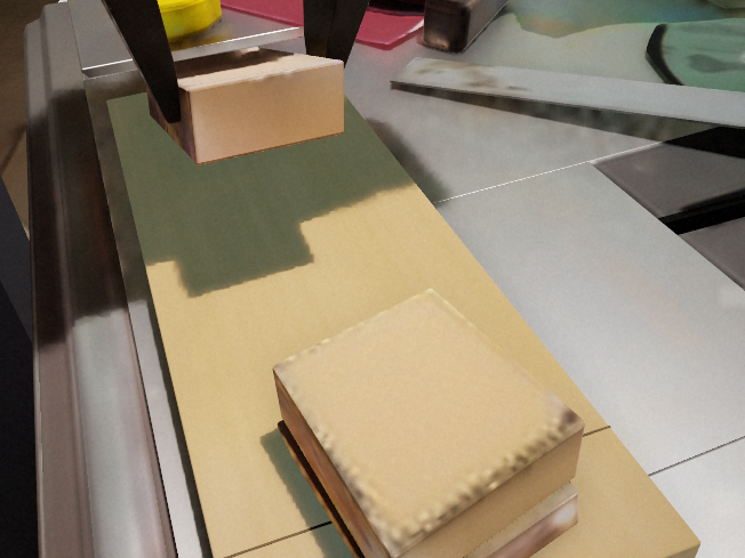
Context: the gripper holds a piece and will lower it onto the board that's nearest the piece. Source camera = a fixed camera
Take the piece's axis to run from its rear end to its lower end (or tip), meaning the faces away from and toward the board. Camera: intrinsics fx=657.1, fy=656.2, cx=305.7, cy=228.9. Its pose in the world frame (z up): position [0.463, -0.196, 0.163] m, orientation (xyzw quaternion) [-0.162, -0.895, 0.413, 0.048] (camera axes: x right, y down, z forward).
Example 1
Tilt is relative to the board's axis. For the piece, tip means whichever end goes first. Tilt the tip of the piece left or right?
Left
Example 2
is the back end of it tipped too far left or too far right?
left
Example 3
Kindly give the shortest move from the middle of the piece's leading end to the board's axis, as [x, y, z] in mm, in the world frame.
[-11.3, 24.1, 0.0]
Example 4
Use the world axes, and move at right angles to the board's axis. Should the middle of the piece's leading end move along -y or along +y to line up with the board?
+y
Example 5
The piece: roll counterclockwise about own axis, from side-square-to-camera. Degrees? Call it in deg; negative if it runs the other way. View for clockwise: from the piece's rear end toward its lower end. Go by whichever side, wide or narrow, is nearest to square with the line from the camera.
12
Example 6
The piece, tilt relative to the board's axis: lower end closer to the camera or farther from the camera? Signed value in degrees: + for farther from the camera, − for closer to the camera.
-21
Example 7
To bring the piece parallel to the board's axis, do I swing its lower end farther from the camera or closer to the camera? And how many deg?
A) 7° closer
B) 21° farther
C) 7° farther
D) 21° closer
B
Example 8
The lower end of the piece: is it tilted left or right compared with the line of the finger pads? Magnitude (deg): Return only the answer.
1° right
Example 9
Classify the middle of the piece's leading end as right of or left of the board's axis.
left
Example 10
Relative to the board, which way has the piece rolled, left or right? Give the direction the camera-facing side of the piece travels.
right
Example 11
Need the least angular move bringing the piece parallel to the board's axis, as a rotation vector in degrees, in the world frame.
[-21, 1, 0]
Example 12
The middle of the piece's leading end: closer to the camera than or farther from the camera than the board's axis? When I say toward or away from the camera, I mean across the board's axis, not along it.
farther
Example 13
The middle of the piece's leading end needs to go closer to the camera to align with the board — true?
yes
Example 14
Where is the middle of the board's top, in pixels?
(299, 240)
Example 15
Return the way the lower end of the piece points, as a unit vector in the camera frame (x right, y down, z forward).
[0.14, 0.93, 0.35]
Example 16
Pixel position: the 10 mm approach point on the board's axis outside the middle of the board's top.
(297, 217)
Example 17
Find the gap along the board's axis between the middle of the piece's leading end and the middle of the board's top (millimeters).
33.7
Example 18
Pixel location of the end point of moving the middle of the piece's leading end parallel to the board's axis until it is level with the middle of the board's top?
(246, 206)
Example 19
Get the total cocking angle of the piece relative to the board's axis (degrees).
21
